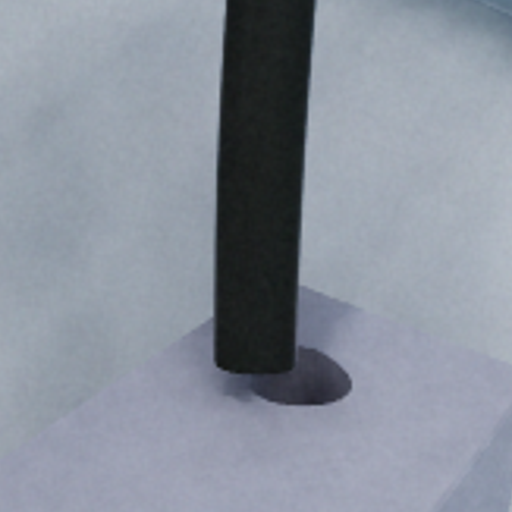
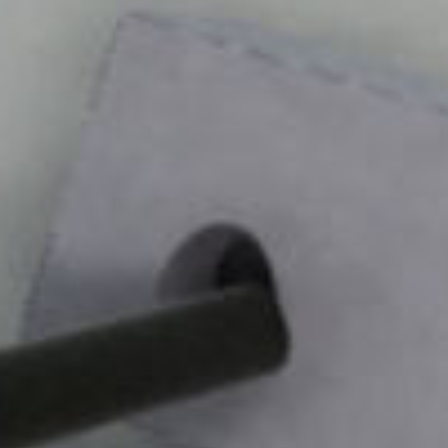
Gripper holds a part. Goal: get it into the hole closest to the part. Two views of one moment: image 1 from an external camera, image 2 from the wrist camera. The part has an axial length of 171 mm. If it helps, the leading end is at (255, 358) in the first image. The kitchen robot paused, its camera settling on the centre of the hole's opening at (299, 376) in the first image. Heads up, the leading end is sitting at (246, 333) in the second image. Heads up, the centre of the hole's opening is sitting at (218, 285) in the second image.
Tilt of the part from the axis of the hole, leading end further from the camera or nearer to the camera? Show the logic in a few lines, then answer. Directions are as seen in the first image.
If it were straight, the part would be seen about 55° from end-on
It's seen about 65° from end-on
Its tail end leans 65 - 55 = 10° further from the camera, so its leading end points nearer to the camera
Answer: nearer

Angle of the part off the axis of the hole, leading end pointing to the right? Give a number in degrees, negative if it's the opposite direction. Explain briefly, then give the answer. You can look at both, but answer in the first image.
Leading end at (255, 358)
20 mm back along its center line: (262, 132)
If it were straight, that would be at (262, 145)
The difference has a component of 1.8 px to the left
At about 12.51 px/mm, that's 1.8 / 12.51 = 0.1 mm
Its tail end leans asin(0.1 / 20) = 0° that way
Answer: 0

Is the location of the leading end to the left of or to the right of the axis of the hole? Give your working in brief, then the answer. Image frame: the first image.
Leading end at (255, 358), hole at (299, 376)
Gap along the axis ≈ 3.3 mm
Pushed straight in, it lands at (254, 388)
Its miss has a component of 44.9 px to the left
Scale that way ≈ 11.03 px/mm
Offset = 44.9 / 11.03 = 4.1 mm
Answer: left

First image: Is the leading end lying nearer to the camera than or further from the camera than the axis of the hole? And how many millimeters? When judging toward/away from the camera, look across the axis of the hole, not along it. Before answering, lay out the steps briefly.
The first image: leading end at (255, 358), hole at (299, 376)
The second image: leading end at (246, 333), hole at (218, 285)
Let g be the gap along the axis, d the offset away from the first image's camera, and s the offset to the right in the first image
s ≈ -4.1 mm
In the first image it looks 1.4 mm out along the axis: 0.81 g + 0.59 d + 0.02 s = 1.4
In the second image it looks -1.3 mm out along the axis: 0.27 g + 0.96 d + 0.04 s = -1.3
Solving: g = 3.4 mm, d = -2.1 mm
Answer: nearer, 2.1 mm
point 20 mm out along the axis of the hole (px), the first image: (311, 176)
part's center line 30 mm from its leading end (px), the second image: (60, 386)
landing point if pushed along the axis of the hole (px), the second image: (258, 329)
